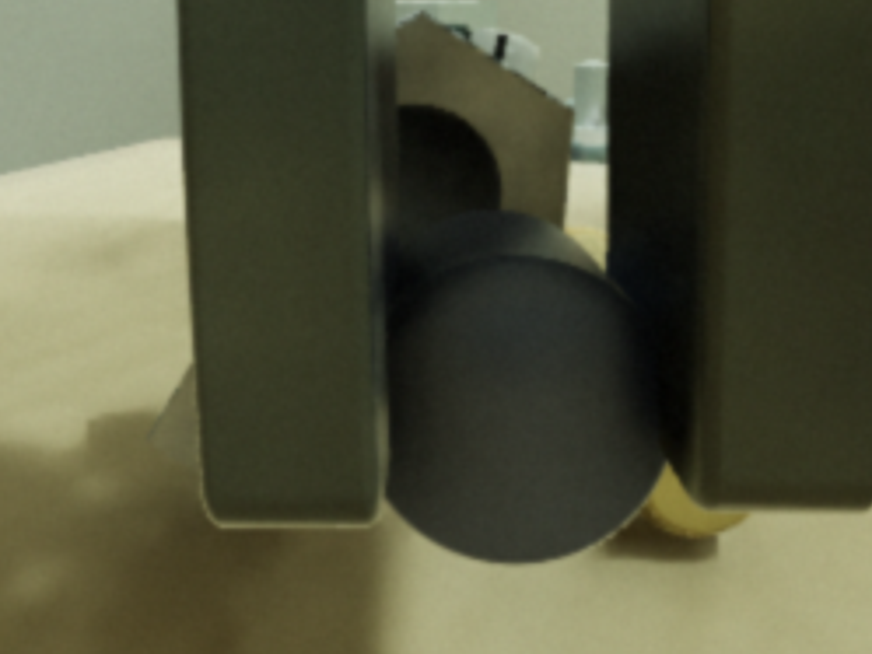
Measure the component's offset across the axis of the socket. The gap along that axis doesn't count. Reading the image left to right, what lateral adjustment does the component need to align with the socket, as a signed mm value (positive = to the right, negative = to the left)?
-5.0 mm

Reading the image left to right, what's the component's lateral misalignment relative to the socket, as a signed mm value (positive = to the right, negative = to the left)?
+5.0 mm

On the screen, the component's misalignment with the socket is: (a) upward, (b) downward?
(b) downward

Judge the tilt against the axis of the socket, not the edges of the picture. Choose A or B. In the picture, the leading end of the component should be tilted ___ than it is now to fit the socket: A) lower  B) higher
B

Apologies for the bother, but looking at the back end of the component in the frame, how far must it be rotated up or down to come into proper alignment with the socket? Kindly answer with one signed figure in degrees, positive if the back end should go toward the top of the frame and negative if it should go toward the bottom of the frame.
-5°
